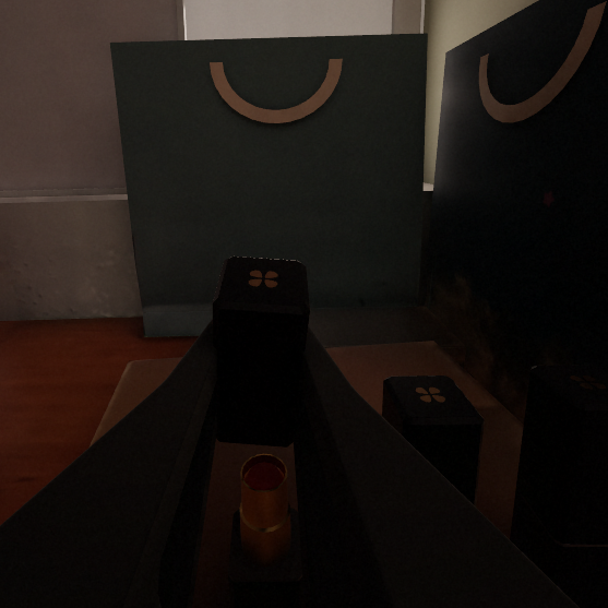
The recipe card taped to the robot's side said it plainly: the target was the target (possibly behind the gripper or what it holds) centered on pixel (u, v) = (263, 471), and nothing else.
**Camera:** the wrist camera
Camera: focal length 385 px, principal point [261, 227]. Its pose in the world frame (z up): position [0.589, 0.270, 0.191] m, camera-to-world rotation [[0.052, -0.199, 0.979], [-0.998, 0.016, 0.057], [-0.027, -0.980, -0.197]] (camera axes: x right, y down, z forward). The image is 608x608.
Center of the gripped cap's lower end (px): [255, 409]
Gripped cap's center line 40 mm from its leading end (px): [262, 292]
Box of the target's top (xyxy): [240, 453, 287, 492]
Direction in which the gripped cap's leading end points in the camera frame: [-0.05, 0.89, 0.44]
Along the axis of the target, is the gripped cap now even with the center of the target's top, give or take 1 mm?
No
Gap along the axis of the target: 17.3 mm
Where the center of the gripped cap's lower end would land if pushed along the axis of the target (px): [257, 462]
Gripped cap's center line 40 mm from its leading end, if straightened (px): [251, 272]
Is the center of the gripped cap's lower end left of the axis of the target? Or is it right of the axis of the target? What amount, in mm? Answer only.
Left, 1.7 mm
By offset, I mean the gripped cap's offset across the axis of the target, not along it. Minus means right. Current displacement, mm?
1.7 mm
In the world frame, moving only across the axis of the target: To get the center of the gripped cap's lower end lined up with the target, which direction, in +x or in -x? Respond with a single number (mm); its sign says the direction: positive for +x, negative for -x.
-3.2
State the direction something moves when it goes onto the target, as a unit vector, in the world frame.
[0.00, 0.00, -1.00]
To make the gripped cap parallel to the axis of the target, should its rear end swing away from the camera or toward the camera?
Away
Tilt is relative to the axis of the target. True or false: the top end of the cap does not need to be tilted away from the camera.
False
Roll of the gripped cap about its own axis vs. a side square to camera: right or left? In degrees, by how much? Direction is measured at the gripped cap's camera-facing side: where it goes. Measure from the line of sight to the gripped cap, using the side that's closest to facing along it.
Left, 1 degree
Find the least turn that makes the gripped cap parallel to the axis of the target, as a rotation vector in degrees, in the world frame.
[-5, 15, 0]
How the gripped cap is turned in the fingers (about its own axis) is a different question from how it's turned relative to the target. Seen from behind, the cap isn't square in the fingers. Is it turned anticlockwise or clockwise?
clockwise
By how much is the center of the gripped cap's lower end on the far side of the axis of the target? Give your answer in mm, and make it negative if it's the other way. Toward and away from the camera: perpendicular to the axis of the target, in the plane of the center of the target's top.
3.3
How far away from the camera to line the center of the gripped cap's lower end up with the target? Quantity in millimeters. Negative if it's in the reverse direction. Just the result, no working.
-3.3
